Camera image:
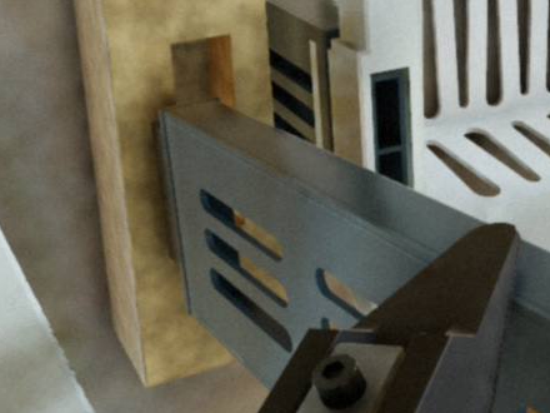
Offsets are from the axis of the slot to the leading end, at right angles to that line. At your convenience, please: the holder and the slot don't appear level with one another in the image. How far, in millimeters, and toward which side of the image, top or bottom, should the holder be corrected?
Toward the top, 12 mm

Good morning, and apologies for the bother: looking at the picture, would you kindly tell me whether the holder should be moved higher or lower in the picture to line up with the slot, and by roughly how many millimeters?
Higher, by 12 mm

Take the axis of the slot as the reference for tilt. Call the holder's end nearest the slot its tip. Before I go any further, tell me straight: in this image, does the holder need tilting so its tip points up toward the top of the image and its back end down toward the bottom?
Yes

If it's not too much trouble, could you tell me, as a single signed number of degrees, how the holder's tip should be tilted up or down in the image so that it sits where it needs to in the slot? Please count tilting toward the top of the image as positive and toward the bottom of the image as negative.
+4°

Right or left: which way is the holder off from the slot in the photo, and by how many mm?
Left, 11 mm

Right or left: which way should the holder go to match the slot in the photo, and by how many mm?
Right, 11 mm

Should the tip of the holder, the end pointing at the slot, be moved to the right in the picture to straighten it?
Yes

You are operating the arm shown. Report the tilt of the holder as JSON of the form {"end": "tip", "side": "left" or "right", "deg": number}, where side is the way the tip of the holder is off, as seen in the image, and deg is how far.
{"end": "tip", "side": "left", "deg": 3}

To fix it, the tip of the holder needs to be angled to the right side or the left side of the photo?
It needs to be angled to the right side.
